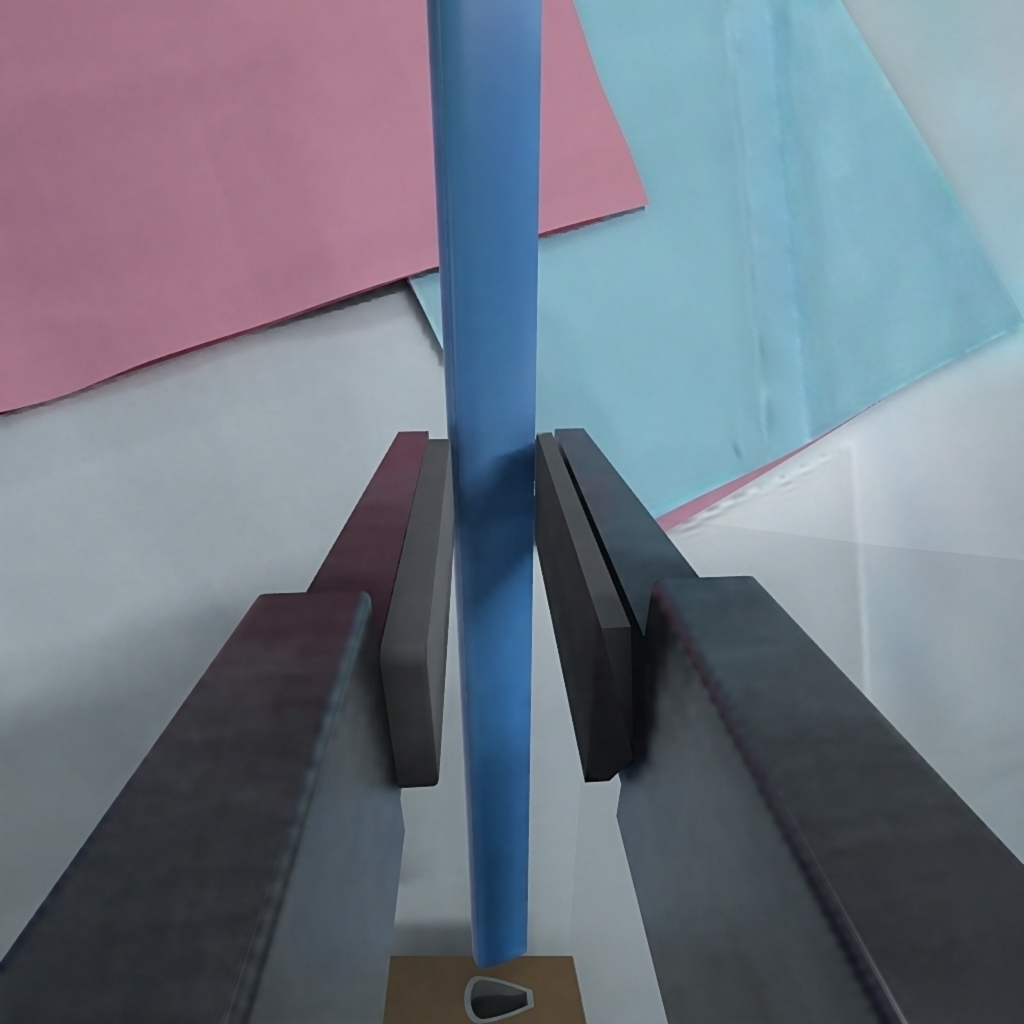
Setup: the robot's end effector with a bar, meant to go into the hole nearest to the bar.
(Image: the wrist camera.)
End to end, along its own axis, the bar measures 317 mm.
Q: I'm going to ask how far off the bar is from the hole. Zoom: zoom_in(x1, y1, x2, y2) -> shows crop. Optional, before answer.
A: zoom_in(330, 744, 610, 1024)
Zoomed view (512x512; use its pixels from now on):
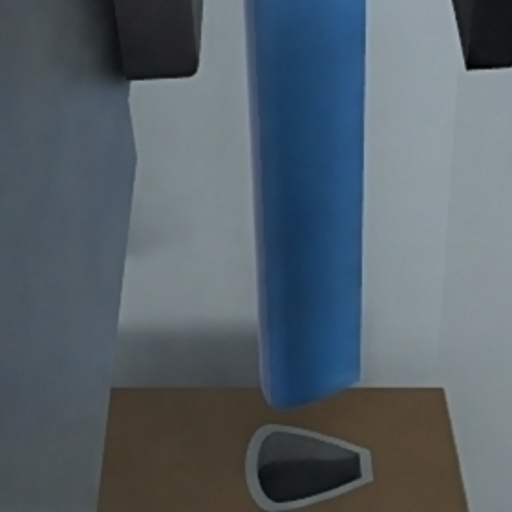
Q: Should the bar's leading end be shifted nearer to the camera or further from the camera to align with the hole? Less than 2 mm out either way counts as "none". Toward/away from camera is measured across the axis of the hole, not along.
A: Further
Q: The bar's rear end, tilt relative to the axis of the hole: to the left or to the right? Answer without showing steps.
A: Left
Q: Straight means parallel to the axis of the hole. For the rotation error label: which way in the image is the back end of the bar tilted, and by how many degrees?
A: Left, 4°
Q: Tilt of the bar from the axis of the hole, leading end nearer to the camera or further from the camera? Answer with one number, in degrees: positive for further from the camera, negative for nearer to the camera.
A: 14
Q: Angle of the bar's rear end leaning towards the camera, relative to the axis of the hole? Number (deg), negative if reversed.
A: 14
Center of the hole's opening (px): [308, 465]
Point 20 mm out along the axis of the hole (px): [322, 346]
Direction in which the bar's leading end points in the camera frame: [0.00, 0.93, 0.38]
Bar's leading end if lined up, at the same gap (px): [325, 316]
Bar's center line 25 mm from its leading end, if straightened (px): [328, 206]
